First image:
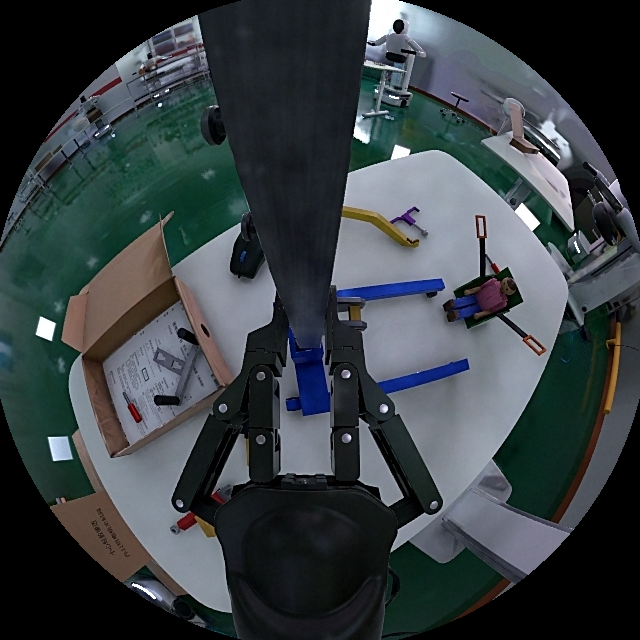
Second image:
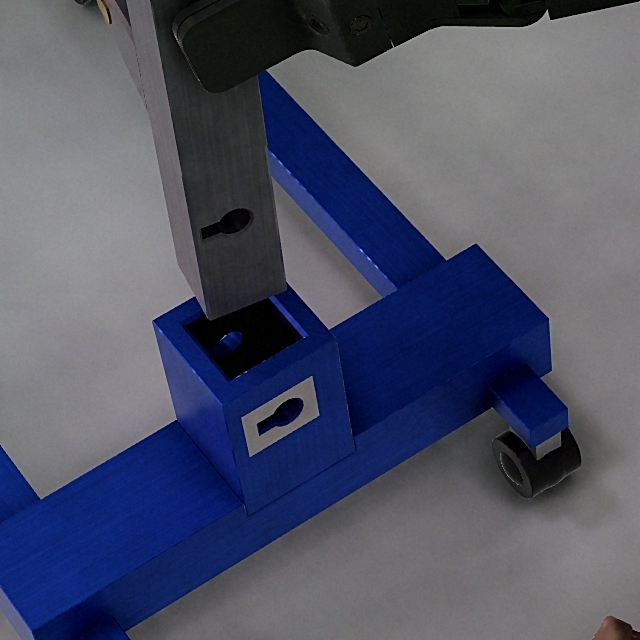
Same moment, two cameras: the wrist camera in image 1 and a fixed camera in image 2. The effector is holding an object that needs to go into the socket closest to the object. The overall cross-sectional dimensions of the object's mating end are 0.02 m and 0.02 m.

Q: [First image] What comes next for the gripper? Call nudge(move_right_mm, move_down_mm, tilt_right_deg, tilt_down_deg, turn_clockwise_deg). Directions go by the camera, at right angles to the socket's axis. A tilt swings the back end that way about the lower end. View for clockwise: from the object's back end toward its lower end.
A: nudge(-4.7, -1.1, 0, -1, -9)
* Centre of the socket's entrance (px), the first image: (305, 340)
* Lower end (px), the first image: (309, 337)
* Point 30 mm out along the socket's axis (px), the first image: (303, 331)
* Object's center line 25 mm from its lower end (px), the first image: (309, 331)
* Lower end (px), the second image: (232, 278)
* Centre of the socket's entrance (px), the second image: (243, 329)
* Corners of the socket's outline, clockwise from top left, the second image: (181, 323), (257, 279), (305, 335), (229, 380)
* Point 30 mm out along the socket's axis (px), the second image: (226, 248)
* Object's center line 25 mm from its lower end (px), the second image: (220, 207)
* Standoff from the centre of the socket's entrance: 13 mm
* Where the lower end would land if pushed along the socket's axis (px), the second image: (240, 313)
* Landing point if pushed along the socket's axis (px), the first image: (309, 341)
